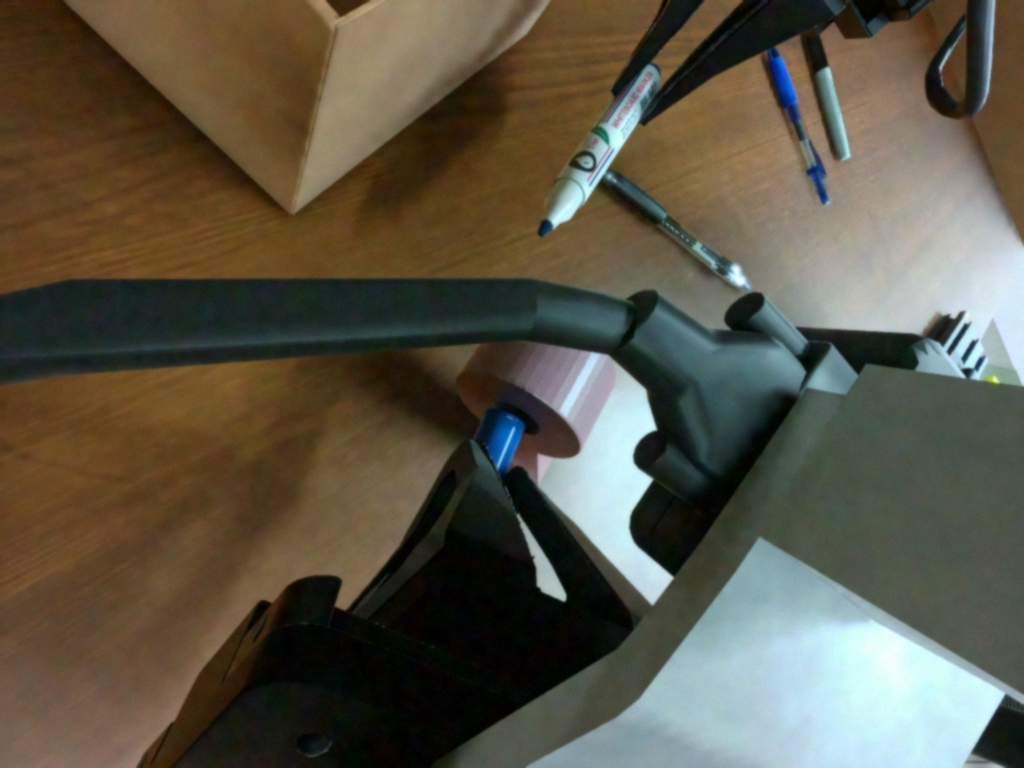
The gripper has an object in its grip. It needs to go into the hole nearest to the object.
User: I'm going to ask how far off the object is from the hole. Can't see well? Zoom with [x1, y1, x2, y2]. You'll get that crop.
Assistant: [430, 350, 550, 470]
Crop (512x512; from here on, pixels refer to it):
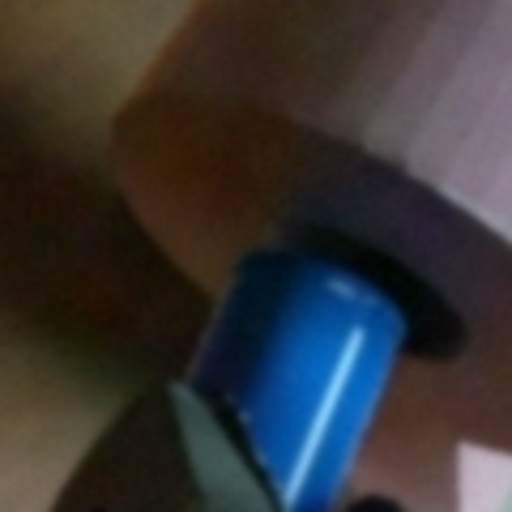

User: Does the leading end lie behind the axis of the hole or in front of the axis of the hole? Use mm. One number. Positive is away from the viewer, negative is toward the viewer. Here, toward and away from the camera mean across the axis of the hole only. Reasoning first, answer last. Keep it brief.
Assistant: Leading end at (319, 297), hole at (365, 292)
Gap along the axis ≈ 4.0 mm
Pushed straight in, it lands at (343, 258)
Its miss has a component of 17.2 px toward the viewer
Scale that way ≈ 4.29 px/mm
Offset = 17.2 / 4.29 = 4.0 mm
So: -4.0

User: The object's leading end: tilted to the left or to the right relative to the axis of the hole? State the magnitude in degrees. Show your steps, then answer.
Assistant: Leading end at (319, 297)
10 mm back along its center line: (274, 403)
If it were straight, that would be at (258, 396)
The difference has a component of 17.1 px to the right
At about 12.39 px/mm, that's 17.1 / 12.39 = 1.4 mm
Its tail end leans asin(1.4 / 10) = 8° that way, so its leading end points to the left
So: 8 degrees left
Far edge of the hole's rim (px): (344, 326)
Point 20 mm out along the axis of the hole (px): (246, 489)
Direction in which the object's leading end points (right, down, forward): [0.36, -0.83, 0.43]
